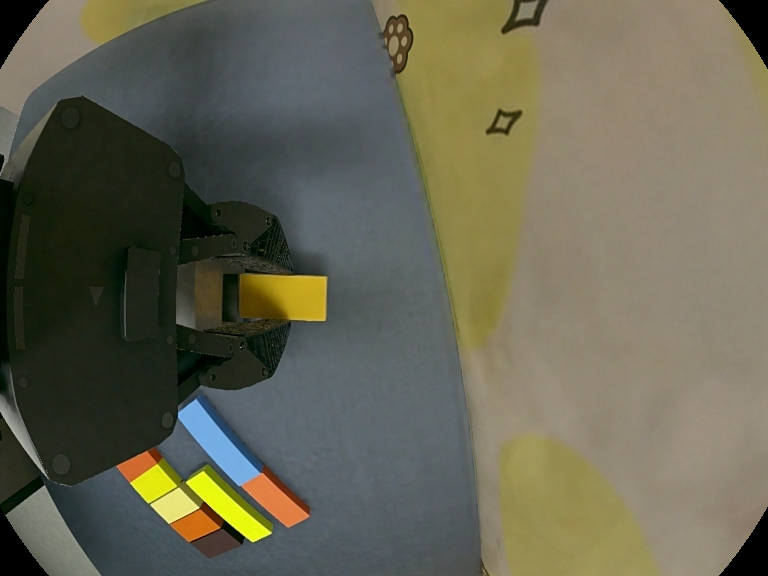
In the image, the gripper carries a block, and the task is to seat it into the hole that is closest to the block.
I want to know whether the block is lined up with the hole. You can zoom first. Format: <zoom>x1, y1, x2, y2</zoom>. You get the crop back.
<zoom>150, 220, 320, 390</zoom>
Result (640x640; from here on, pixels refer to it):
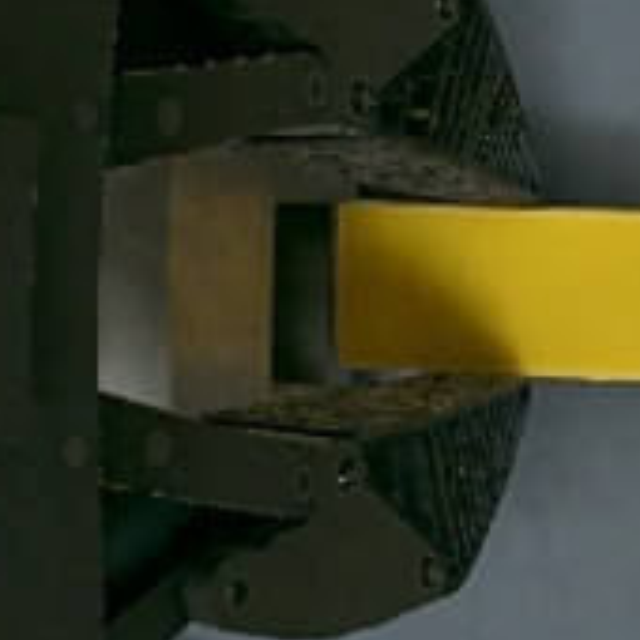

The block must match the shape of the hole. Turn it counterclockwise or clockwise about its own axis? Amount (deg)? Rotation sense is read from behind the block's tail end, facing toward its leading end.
clockwise, 5°

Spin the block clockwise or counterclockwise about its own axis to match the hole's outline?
clockwise

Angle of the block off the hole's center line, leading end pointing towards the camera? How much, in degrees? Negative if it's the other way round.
+11

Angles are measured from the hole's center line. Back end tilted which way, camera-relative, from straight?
Away from the camera.

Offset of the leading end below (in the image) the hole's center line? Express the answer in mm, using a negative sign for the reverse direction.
-3.0

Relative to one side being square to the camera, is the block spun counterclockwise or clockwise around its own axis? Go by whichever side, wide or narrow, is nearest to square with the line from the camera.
counterclockwise

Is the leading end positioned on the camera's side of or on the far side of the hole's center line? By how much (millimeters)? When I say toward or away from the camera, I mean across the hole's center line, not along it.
far side, 6.0 mm

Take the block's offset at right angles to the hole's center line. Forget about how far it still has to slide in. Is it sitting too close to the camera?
No

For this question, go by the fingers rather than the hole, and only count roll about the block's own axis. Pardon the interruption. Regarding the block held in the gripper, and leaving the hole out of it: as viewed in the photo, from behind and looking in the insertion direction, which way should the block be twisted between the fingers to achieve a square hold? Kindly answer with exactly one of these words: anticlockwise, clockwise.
clockwise
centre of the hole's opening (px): [301, 296]
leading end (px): [347, 281]
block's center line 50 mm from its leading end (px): [622, 292]
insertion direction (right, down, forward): [-1.00, -0.04, 0.05]
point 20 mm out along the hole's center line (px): [399, 301]
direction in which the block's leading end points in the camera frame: [-0.99, -0.04, -0.14]
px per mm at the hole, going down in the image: 5.7
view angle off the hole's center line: 58°
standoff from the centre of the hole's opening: 6.2 mm
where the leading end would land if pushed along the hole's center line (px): [319, 280]
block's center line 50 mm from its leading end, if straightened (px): [611, 294]
